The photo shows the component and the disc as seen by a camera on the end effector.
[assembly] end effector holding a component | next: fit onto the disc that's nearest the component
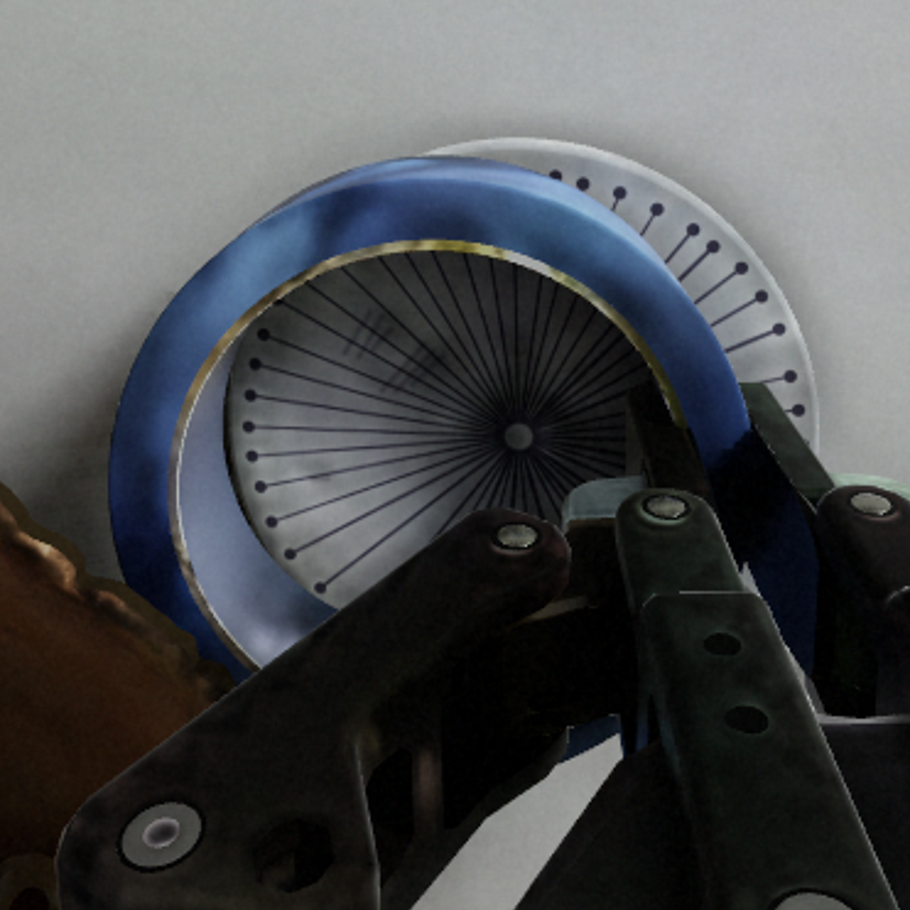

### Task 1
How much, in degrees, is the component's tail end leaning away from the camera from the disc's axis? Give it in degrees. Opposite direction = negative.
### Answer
-1
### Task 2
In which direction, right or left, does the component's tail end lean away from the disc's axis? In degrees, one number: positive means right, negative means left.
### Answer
4
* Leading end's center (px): (440, 432)
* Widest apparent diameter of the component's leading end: 558 px
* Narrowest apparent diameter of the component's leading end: 528 px
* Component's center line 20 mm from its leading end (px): (433, 487)
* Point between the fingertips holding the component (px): (691, 438)
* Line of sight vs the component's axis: 23 degrees
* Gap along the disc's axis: 5 mm
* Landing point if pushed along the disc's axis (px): (443, 421)
